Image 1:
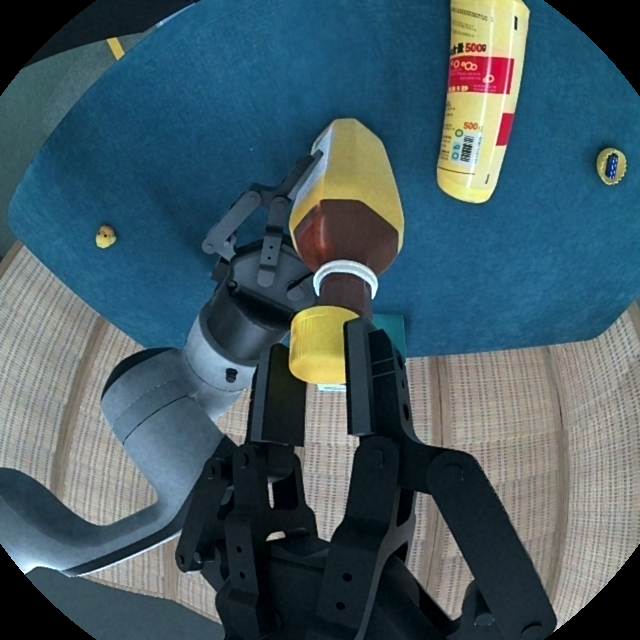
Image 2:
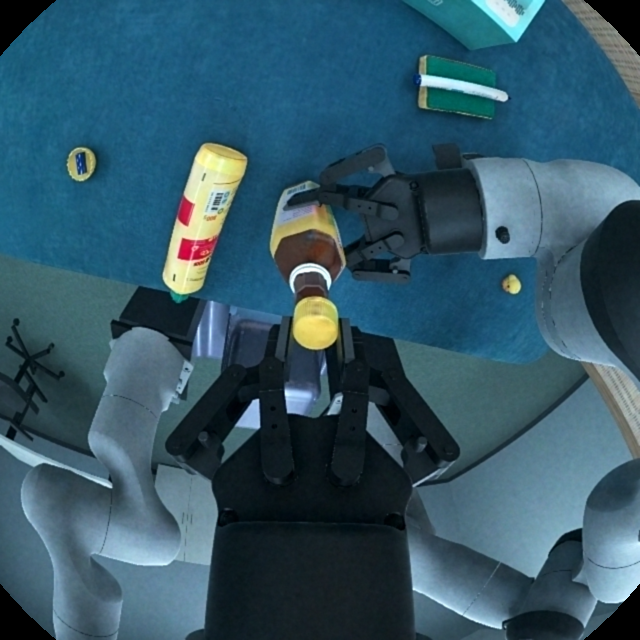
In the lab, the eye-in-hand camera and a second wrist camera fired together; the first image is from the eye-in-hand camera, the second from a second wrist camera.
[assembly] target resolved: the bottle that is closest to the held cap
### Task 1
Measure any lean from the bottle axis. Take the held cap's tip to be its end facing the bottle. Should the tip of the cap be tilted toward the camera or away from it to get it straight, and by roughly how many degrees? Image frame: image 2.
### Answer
Toward the camera, 2°
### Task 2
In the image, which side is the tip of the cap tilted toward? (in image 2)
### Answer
Right
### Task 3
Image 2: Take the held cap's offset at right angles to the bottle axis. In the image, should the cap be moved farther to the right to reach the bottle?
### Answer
No
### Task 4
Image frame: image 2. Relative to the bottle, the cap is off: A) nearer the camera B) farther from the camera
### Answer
B
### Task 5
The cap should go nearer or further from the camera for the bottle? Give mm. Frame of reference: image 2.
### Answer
Nearer, 8 mm.
